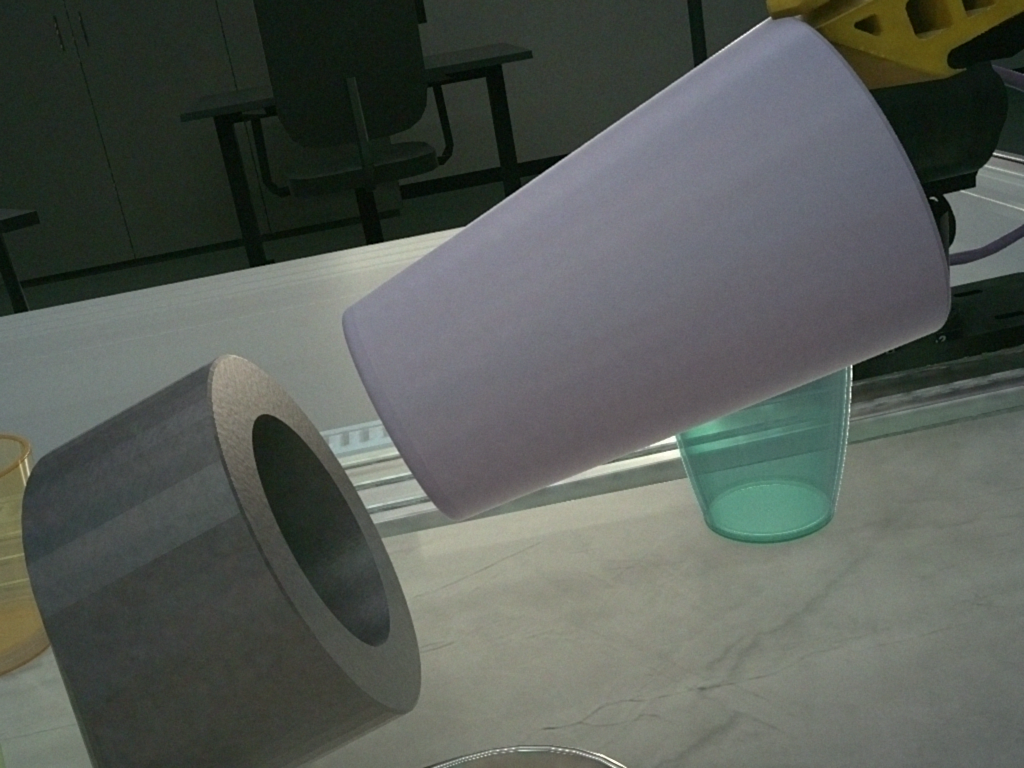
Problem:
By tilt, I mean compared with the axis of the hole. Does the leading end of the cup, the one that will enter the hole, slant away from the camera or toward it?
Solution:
toward

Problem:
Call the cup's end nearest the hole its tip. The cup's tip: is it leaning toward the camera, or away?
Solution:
toward

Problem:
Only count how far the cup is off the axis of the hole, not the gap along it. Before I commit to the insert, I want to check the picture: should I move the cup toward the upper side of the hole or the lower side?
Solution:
Move it toward the lower side in the picture.

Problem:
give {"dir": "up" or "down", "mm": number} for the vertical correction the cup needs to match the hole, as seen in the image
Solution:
{"dir": "down", "mm": 15.9}

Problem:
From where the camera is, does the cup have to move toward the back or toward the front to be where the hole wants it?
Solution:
back
